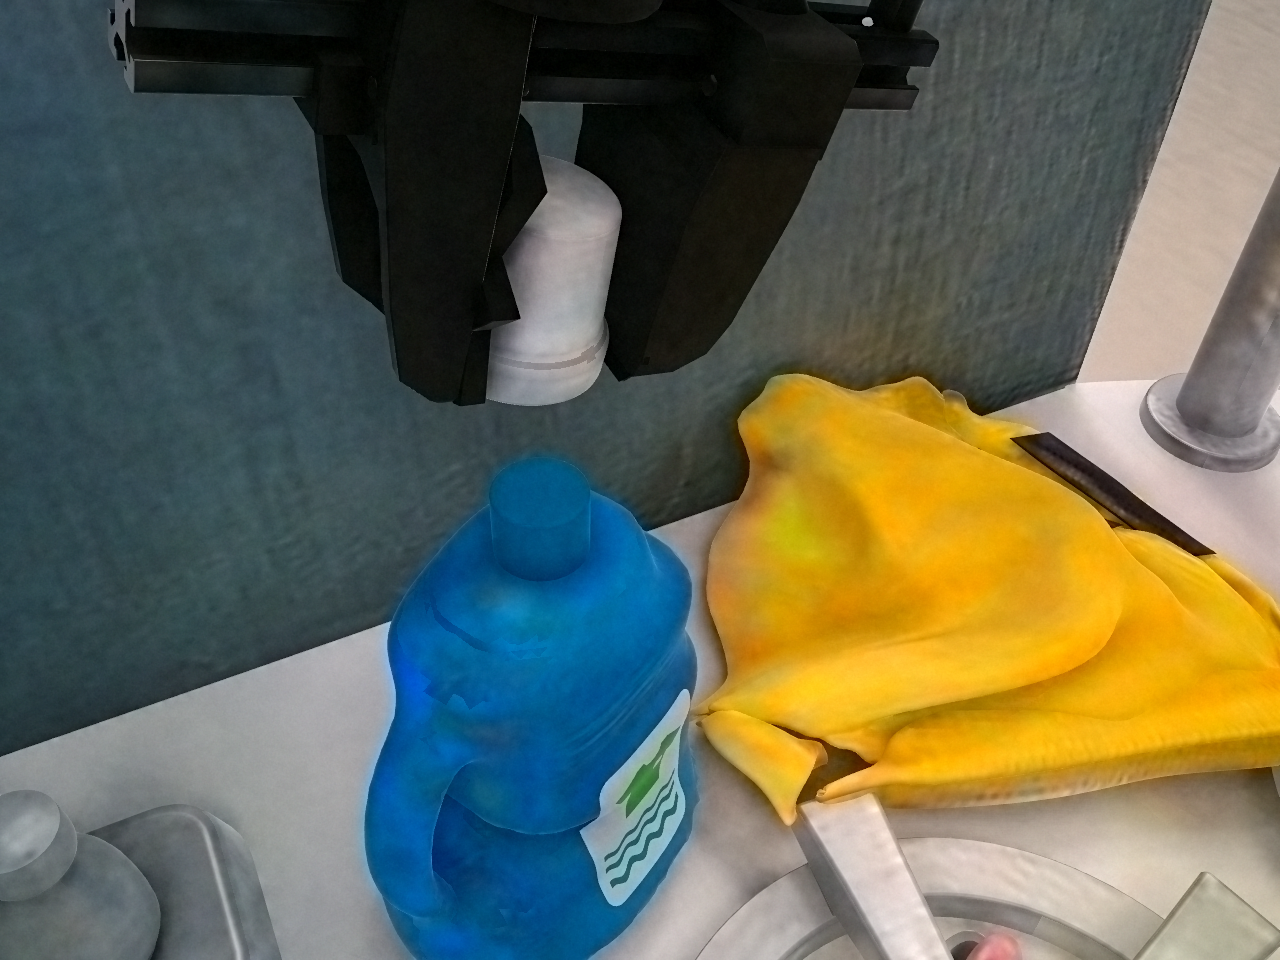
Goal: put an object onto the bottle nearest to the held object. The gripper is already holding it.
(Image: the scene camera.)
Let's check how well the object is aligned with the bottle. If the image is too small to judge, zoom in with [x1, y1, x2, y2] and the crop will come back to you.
[260, 0, 840, 580]
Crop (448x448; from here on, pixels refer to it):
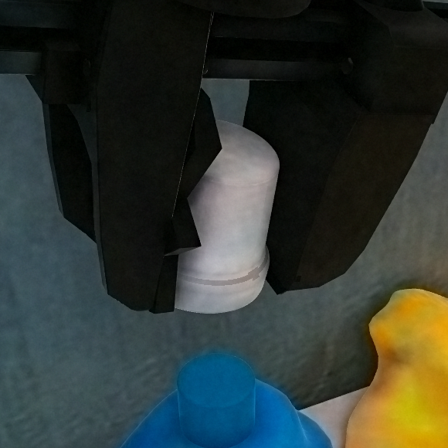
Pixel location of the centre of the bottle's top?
(215, 378)
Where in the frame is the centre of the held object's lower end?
(193, 267)
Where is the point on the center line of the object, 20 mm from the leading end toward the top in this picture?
(217, 169)
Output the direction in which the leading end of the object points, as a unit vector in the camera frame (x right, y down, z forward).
[-0.26, 0.71, 0.66]
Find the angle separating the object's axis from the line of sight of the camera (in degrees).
53.4 degrees
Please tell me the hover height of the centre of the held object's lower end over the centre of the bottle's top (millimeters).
28.0 mm
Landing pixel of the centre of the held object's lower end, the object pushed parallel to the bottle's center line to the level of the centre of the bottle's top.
(199, 381)
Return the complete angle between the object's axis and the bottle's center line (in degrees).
13.2 degrees
